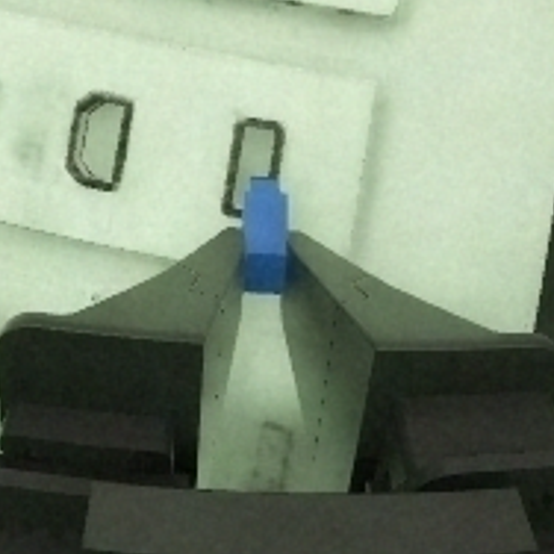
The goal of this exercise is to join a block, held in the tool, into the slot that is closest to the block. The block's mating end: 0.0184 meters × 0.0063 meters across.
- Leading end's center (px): (261, 212)
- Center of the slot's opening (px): (253, 169)
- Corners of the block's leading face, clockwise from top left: (250, 175), (278, 177), (271, 247), (244, 246)
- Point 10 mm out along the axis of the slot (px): (253, 171)
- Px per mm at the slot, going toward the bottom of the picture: 4.3

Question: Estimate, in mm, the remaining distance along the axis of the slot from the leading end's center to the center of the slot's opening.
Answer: Hard to tell from nearly end-on: about 0 to 16 mm. A look from the side would settle it.
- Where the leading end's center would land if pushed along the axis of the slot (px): (261, 210)

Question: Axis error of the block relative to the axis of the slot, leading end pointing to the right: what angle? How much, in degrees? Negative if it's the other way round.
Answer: -1

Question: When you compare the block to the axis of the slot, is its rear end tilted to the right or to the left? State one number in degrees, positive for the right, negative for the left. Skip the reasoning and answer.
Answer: 1

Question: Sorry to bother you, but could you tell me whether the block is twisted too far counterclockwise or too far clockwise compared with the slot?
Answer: Counterclockwise

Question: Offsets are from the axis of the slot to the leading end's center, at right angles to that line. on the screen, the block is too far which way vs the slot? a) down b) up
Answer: a

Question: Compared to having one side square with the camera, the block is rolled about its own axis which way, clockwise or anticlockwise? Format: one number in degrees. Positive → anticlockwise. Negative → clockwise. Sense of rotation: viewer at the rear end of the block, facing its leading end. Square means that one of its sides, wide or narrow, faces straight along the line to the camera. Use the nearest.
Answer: -7

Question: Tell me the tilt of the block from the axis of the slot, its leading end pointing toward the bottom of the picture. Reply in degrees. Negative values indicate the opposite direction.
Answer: -23
